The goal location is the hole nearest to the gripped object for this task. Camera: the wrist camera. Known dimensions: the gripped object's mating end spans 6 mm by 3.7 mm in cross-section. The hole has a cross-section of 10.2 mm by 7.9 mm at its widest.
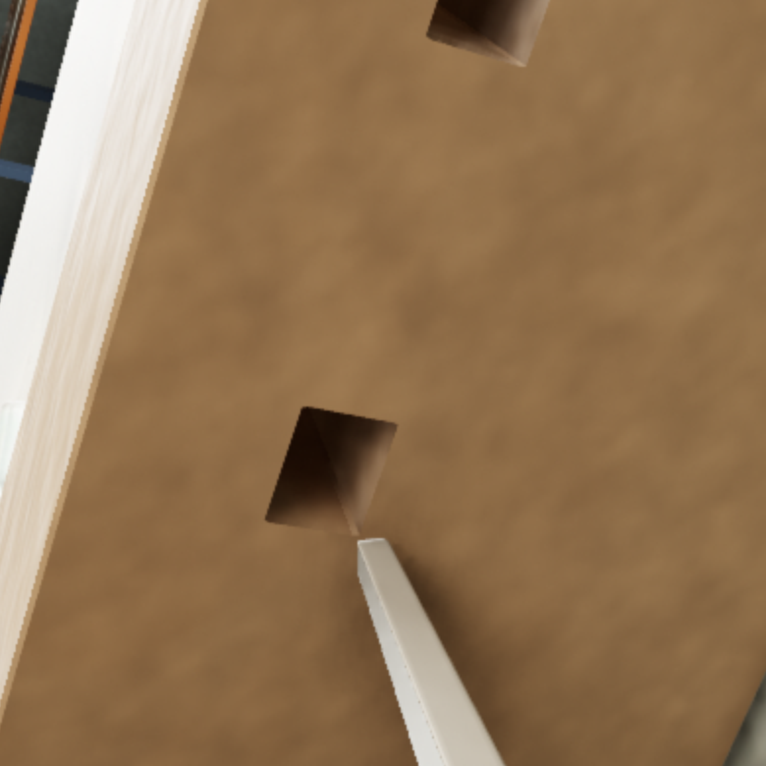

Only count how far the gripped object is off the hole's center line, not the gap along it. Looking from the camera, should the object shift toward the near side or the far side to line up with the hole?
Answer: Near side
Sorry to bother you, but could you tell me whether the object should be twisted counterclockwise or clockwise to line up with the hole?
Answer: Clockwise
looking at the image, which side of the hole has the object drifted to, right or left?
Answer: right
